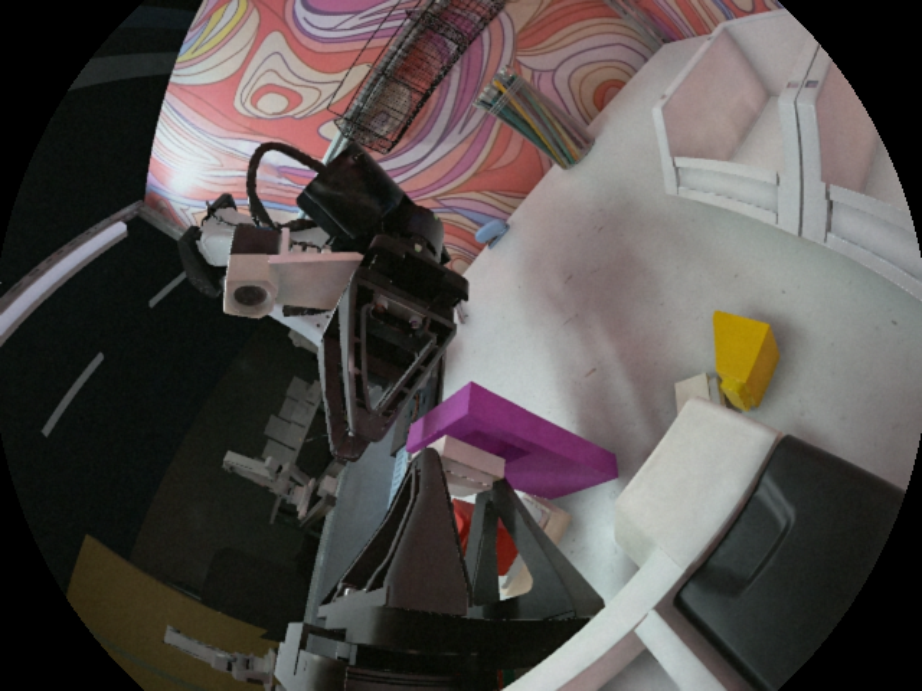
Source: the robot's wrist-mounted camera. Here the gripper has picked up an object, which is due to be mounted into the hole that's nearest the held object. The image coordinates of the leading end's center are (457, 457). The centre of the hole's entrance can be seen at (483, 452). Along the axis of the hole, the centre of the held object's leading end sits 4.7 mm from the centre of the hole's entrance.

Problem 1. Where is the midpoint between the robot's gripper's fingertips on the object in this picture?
(459, 467)
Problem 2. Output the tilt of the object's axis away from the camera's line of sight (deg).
66
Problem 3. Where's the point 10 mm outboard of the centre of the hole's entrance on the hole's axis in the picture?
(481, 472)
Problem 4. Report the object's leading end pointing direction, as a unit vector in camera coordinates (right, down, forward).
[0.14, -0.71, 0.69]
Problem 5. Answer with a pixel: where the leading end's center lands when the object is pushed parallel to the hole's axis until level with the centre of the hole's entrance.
(458, 448)
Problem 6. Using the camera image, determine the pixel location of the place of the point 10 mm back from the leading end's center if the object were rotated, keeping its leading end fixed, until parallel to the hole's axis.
(454, 477)
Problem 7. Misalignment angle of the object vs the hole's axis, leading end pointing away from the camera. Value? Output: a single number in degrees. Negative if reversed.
0
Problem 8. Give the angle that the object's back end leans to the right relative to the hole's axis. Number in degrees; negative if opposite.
-2
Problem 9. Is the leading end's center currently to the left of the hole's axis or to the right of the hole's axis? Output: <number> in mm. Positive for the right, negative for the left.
-11.8
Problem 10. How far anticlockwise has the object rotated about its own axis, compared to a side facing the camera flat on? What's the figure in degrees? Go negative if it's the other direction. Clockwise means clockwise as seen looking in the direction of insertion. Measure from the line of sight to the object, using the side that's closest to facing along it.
-30
